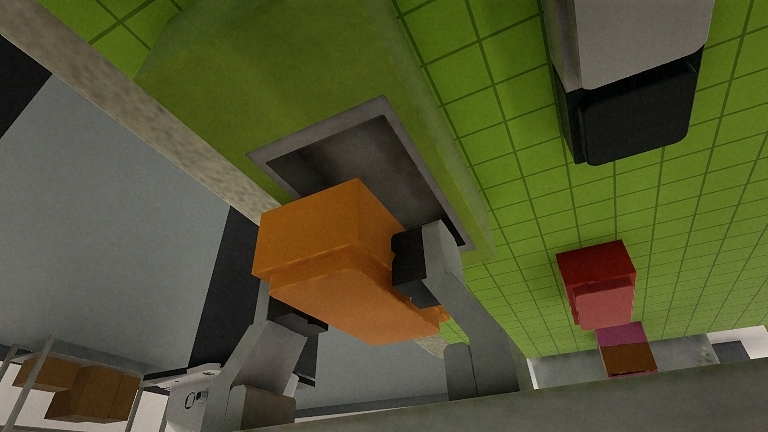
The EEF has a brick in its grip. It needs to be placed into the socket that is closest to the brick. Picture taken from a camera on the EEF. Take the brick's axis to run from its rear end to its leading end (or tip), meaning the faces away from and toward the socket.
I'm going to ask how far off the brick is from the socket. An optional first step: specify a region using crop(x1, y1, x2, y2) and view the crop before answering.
crop(130, 2, 560, 432)
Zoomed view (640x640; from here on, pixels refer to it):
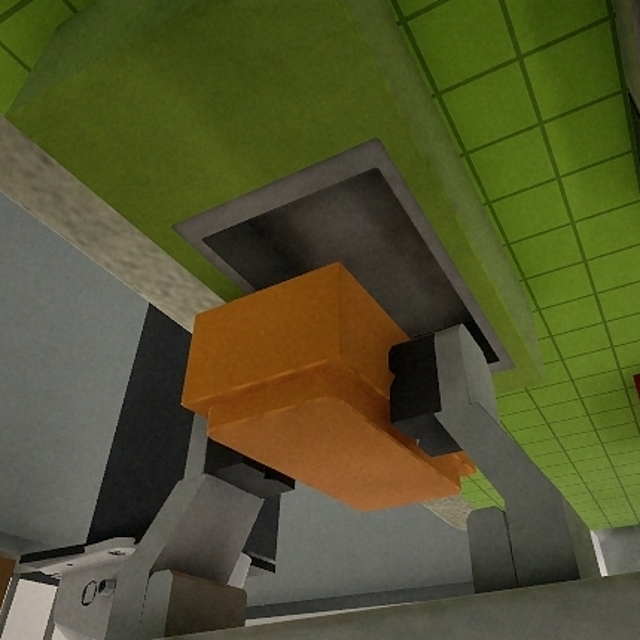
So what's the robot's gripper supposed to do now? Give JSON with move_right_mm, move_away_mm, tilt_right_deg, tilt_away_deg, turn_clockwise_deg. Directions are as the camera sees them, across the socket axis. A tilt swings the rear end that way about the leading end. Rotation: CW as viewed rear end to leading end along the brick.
{"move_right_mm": 5.0, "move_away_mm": -9.8, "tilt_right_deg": -1, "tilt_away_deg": -1, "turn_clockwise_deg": 1}
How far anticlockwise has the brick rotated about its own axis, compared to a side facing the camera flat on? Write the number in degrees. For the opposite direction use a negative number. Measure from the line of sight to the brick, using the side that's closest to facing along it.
+29
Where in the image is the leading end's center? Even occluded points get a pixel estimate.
(350, 363)
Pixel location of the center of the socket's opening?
(373, 309)
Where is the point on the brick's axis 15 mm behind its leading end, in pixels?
(351, 426)
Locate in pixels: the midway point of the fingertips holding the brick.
(337, 374)
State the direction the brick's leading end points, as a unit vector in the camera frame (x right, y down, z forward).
[-0.04, -0.83, 0.56]
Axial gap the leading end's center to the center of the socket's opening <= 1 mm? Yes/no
no
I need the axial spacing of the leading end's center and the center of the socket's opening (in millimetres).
7.6
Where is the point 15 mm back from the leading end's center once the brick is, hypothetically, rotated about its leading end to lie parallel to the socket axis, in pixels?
(349, 426)
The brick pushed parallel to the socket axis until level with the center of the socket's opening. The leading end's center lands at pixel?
(350, 334)
